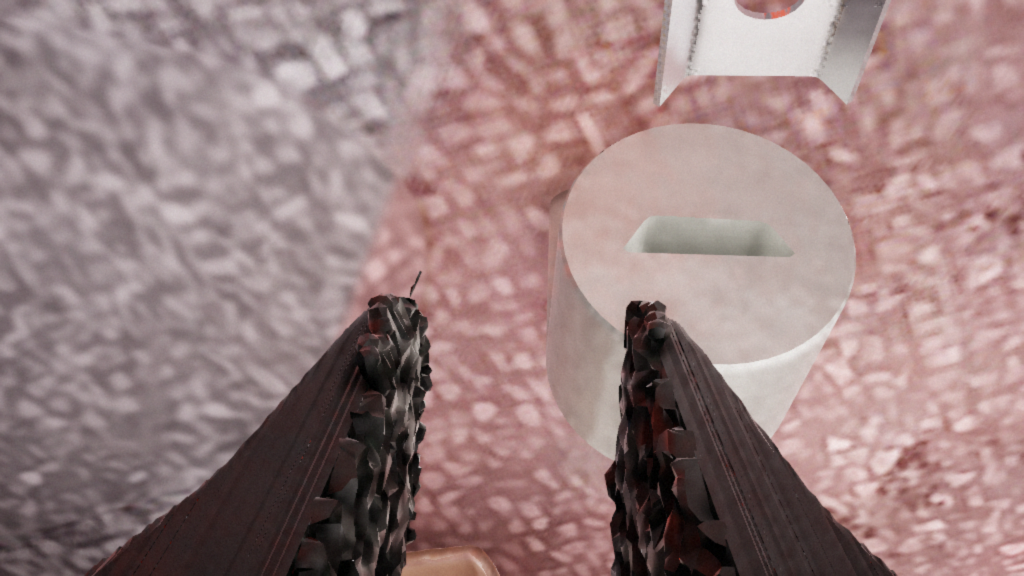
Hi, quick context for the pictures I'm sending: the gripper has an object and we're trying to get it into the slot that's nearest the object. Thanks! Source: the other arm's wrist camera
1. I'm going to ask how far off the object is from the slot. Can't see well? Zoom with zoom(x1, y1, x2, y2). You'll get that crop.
zoom(460, 0, 890, 430)
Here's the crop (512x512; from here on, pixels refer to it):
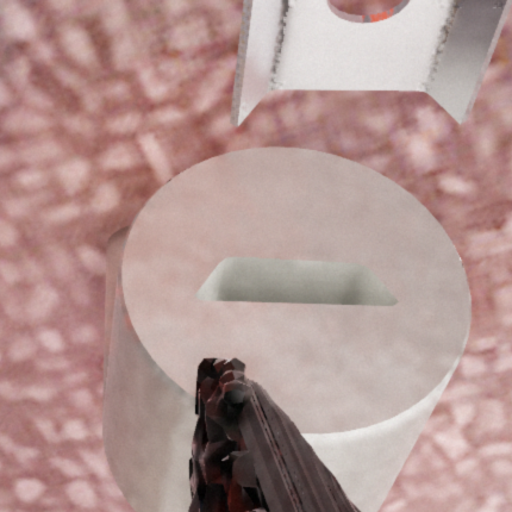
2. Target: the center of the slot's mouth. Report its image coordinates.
(295, 280)
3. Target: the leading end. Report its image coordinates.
(346, 103)
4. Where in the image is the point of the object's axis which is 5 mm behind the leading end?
(354, 69)
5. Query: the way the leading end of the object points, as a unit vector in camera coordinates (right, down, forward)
[0.04, 0.45, 0.89]
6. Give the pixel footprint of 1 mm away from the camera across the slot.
7.2
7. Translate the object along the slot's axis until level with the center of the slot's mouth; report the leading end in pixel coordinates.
(291, 282)
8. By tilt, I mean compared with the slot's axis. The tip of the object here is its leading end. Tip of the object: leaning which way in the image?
Right
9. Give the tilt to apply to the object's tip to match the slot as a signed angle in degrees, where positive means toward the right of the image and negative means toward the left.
-2°
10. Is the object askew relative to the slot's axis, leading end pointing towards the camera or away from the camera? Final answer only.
away
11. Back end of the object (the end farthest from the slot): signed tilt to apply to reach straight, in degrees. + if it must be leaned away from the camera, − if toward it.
6°
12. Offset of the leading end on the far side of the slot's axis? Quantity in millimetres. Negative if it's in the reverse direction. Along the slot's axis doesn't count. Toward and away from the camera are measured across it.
-0.4
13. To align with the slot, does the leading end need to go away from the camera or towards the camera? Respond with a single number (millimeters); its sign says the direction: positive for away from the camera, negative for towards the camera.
0.4
